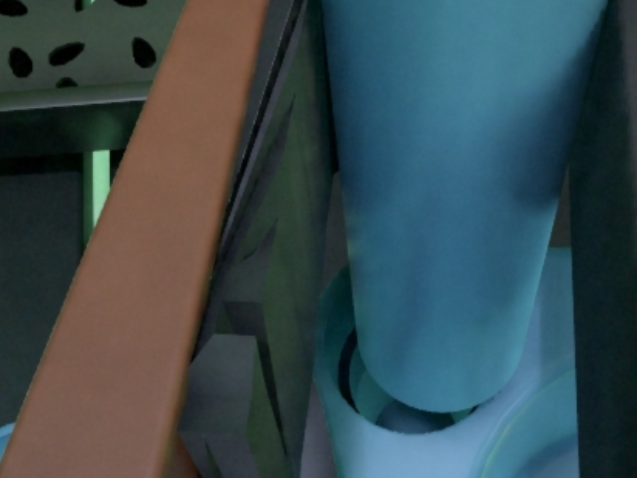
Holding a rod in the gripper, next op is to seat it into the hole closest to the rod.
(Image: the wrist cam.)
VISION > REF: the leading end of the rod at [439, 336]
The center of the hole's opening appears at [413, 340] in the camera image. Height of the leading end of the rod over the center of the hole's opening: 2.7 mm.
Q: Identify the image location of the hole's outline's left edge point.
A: [324, 340]
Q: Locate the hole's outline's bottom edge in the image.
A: [415, 433]
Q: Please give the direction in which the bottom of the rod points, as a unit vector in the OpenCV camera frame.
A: [0.02, 0.65, 0.76]
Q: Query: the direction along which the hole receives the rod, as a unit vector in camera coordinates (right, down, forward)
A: [0.04, 0.48, 0.88]
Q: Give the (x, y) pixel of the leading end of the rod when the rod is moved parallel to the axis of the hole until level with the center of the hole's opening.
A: [438, 342]
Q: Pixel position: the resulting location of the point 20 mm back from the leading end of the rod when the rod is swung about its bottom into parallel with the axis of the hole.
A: [443, 281]
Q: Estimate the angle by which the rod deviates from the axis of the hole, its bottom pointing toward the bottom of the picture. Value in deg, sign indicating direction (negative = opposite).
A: 12
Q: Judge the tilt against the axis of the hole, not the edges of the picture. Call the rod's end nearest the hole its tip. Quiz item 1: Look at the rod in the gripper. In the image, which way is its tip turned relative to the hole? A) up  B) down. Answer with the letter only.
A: B
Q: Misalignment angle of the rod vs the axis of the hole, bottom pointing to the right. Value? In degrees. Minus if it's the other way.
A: -1
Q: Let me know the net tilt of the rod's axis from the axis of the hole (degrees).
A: 12
